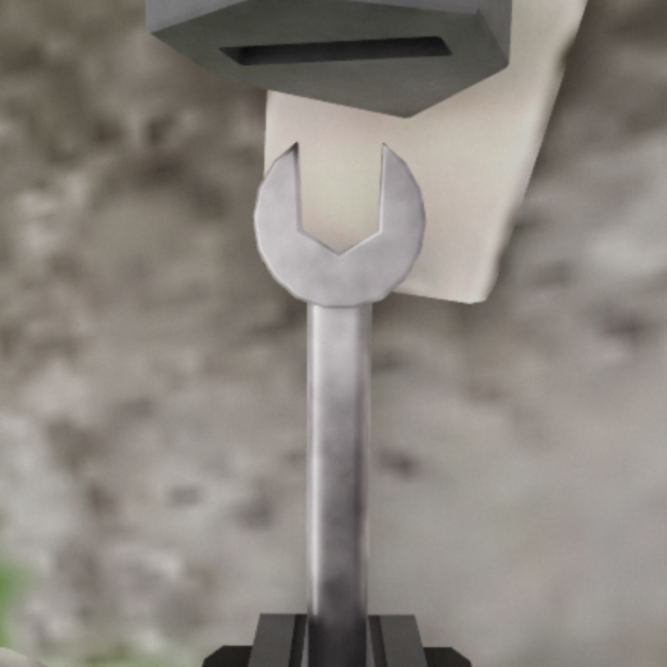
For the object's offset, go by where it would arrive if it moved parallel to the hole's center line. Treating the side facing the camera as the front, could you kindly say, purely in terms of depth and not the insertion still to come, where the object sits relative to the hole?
Behind it
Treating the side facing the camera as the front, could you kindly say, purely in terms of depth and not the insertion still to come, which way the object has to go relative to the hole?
Toward the front
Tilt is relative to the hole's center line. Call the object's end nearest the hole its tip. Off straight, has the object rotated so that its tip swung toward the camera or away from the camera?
Toward the camera
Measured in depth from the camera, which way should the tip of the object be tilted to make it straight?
Away from the camera
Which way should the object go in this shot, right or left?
It should go left.
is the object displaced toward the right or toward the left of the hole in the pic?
toward the right
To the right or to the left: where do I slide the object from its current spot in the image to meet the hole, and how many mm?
To the left, 0.9 mm
